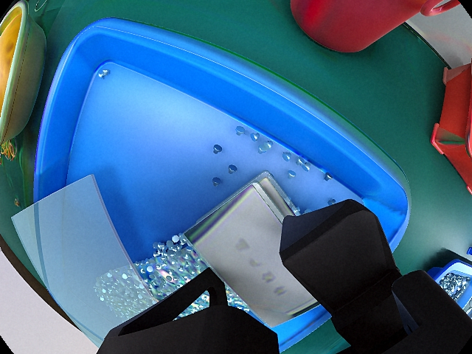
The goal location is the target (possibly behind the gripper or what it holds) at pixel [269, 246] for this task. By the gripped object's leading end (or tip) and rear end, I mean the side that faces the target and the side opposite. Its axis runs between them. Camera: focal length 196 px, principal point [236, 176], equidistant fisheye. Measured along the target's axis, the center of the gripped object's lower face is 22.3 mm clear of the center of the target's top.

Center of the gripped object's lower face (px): [265, 269]
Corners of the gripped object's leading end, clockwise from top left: [182, 232], [256, 178], [339, 291], [270, 327]
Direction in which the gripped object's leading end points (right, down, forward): [0.15, -0.11, 0.98]
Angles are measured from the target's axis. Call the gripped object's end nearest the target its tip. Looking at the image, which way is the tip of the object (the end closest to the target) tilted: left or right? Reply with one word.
right
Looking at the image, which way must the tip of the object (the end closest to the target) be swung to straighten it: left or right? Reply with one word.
left
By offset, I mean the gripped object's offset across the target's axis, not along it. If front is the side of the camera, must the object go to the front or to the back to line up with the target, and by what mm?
To the front, 3.0 mm.
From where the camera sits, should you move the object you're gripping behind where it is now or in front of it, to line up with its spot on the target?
In front
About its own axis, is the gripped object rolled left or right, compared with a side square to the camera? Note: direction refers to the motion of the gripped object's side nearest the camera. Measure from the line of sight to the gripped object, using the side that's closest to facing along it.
Left
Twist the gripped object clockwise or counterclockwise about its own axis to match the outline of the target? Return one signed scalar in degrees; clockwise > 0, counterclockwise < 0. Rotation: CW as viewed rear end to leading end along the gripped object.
0
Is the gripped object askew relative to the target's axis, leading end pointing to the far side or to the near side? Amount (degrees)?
Far side, 7°
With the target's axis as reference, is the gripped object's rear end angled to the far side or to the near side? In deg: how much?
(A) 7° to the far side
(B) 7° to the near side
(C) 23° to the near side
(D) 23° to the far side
B
